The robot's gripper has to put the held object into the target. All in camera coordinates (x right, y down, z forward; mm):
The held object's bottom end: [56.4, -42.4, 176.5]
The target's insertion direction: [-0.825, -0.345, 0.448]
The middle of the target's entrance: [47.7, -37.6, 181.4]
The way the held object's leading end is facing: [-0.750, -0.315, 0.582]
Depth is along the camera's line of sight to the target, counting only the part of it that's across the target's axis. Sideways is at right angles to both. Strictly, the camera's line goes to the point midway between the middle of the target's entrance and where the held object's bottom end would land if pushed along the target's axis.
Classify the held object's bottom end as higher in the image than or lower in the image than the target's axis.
higher

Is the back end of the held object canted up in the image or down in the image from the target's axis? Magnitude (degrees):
2.7° up

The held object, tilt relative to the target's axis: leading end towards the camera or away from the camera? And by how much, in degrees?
8.6° away
